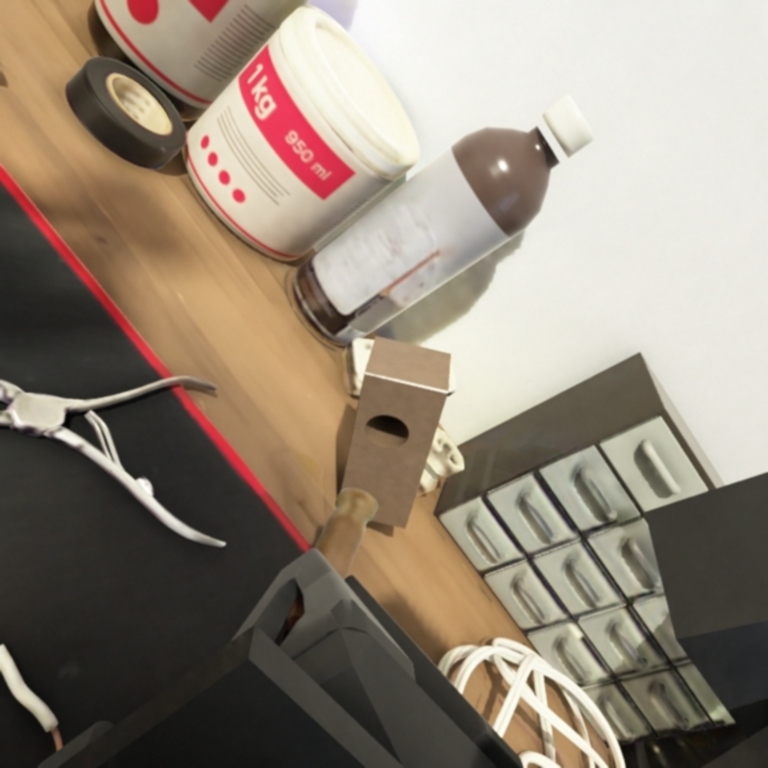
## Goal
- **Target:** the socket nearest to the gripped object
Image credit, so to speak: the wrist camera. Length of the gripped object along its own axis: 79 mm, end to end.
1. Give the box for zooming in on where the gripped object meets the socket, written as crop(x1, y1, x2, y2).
crop(180, 360, 460, 640)
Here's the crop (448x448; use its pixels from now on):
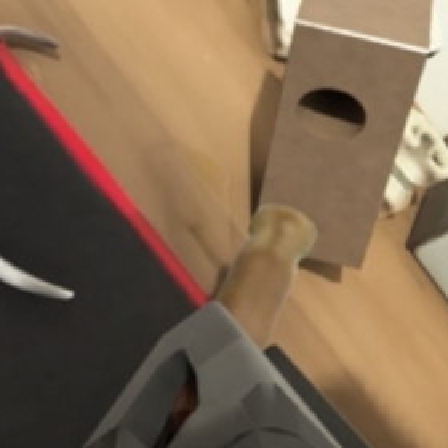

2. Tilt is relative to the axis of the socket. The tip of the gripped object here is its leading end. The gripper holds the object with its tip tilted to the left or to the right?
The tip is tilted to the right.

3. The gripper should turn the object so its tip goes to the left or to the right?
So the tip goes to the left.

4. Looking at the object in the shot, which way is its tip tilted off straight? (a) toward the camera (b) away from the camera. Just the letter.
a

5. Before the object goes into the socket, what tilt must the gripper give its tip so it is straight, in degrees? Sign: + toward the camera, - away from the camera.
-4°

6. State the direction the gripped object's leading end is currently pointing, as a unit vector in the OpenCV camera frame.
[0.28, -0.57, 0.77]

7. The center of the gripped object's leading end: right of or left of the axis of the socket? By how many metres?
Left, 0.005 m

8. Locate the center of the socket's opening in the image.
(330, 114)

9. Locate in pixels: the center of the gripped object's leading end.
(286, 222)

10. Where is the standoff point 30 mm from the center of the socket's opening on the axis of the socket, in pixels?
(315, 187)

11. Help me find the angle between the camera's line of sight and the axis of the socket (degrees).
39°

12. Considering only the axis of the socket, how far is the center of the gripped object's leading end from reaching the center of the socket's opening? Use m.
0.051 m

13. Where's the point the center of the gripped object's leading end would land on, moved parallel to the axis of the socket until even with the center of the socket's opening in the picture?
(318, 91)

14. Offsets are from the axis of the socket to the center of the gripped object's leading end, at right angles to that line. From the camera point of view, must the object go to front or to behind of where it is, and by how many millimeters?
To behind, 7 mm

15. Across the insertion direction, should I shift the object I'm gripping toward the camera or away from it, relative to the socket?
I should shift it away from the camera.

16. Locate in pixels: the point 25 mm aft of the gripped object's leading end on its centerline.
(249, 310)
